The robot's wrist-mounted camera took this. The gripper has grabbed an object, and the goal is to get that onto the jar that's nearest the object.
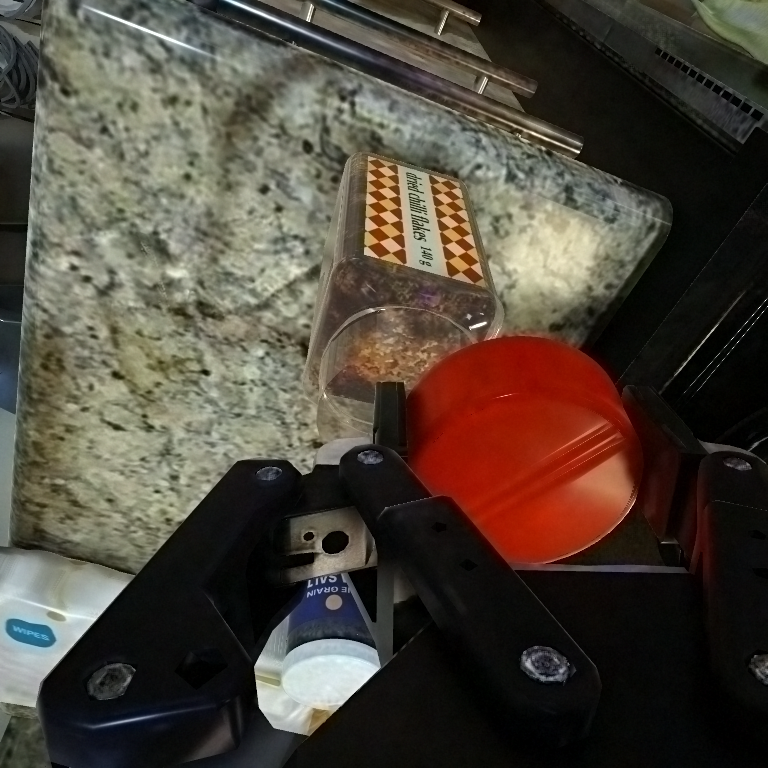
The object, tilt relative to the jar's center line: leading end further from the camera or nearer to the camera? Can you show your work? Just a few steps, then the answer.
If it were straight, the object would be seen about 43° from end-on
It's seen about 38° from end-on
Its rear end leans 43 - 38 = 5° nearer to the camera, so its leading end points further from the camera
=> Further

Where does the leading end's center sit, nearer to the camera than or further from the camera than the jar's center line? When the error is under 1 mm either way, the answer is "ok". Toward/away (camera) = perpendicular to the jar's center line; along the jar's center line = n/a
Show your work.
Leading end at (508, 432), jar at (402, 421)
Gap along the axis ≈ 19.3 mm
Pushed straight on, it lands at (497, 386)
Its miss has a component of 21.6 px nearer to the camera
Scale that way ≈ 2.67 px/mm
Offset = 21.6 / 2.67 = 8.1 mm
=> Nearer
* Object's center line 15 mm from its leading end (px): (517, 469)
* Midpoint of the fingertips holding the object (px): (507, 412)
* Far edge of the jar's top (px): (415, 481)
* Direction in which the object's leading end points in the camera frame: [0.01, -0.54, 0.84]
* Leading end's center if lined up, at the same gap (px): (405, 468)
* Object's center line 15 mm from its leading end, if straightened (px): (518, 473)
